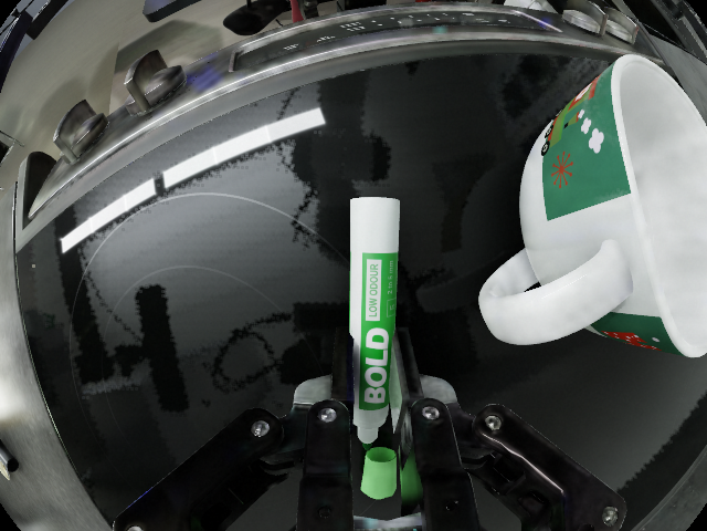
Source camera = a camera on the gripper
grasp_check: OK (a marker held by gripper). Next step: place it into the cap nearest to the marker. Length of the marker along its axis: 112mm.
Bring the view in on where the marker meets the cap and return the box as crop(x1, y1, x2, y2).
crop(320, 380, 440, 500)
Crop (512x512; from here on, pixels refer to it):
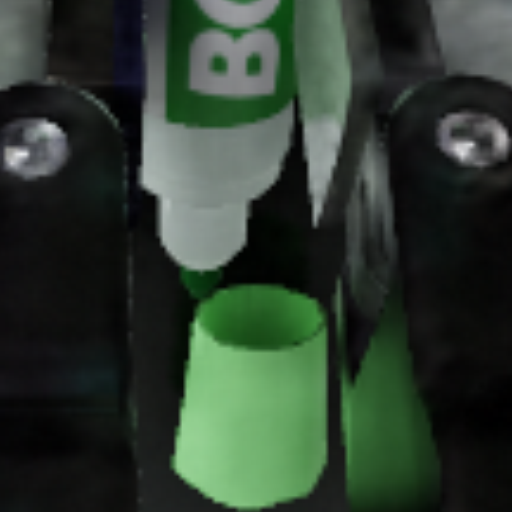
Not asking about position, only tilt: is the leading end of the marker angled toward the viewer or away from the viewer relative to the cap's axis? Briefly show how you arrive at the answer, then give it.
Leading end at (199, 295)
30 mm back along its center line: (210, 79)
If it were straight, that would be at (208, 58)
The difference has a component of 18.1 px toward the viewer
At about 3.62 px/mm, that's 18.1 / 3.62 = 5.0 mm
Its tail end leans asin(5.0 / 30) = 10° that way, so its leading end points away from the viewer
So: Away
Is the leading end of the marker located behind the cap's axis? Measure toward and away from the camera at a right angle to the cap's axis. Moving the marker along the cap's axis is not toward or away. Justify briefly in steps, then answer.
Leading end at (199, 295), cap at (260, 316)
Gap along the axis ≈ 5.5 mm
Pushed straight in, it lands at (198, 333)
Its miss has a component of 19.2 px toward the viewer
Scale that way ≈ 4.6 px/mm
Offset = 19.2 / 4.6 = 4.2 mm
So: No
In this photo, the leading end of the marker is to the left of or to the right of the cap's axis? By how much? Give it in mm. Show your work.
Leading end at (199, 295), cap at (260, 316)
Gap along the axis ≈ 5.5 mm
Pushed straight in, it lands at (198, 333)
Its miss has a component of 61.5 px to the left
Scale that way ≈ 8.81 px/mm
Offset = 61.5 / 8.81 = 7.0 mm
So: Left, 7.0 mm
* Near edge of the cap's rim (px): (260, 348)
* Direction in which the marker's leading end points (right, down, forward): [-0.02, 0.99, 0.11]
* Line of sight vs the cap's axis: 56°
